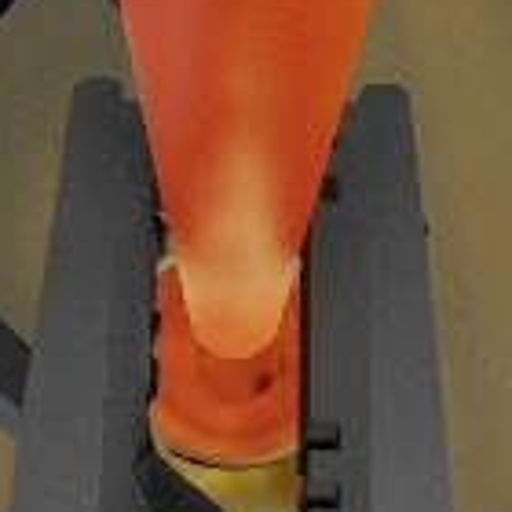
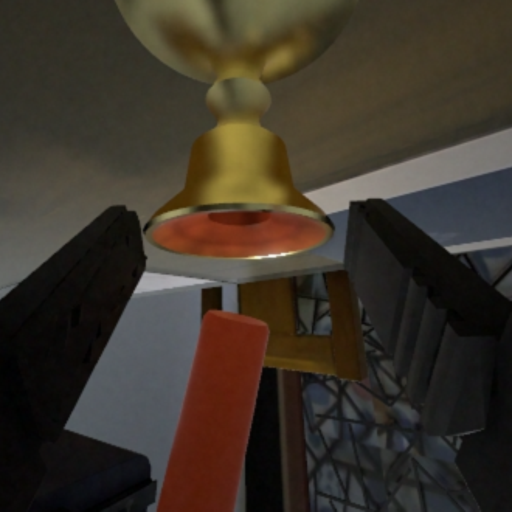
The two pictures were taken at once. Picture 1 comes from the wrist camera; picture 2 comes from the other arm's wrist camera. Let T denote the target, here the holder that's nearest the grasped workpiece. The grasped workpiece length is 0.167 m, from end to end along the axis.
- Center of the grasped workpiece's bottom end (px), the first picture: (235, 316)
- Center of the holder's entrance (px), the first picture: (235, 349)
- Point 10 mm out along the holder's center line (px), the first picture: (236, 322)
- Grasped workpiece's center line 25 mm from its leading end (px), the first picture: (235, 292)
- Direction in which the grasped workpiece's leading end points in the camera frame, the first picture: [0.03, 0.34, 0.94]
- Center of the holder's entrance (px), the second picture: (240, 240)
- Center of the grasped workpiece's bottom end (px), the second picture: (237, 317)
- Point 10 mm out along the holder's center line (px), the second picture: (240, 295)
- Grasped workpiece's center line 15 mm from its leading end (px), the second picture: (216, 413)
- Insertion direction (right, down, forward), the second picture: [-0.02, -0.93, 0.37]
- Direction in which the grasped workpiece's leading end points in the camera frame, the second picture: [0.22, -0.95, 0.24]
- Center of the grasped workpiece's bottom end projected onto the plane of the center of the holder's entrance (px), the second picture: (237, 241)
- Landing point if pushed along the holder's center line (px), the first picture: (233, 352)

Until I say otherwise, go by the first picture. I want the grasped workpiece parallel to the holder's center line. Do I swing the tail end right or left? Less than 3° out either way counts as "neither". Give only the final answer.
neither

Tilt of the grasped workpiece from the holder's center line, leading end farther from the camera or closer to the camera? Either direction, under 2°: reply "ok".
Farther

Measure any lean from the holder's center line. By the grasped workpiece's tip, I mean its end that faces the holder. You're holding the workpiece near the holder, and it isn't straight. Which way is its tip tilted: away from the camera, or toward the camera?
away

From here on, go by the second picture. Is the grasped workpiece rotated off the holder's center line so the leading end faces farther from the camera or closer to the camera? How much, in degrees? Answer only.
8.4° closer

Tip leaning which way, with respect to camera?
Toward the camera.
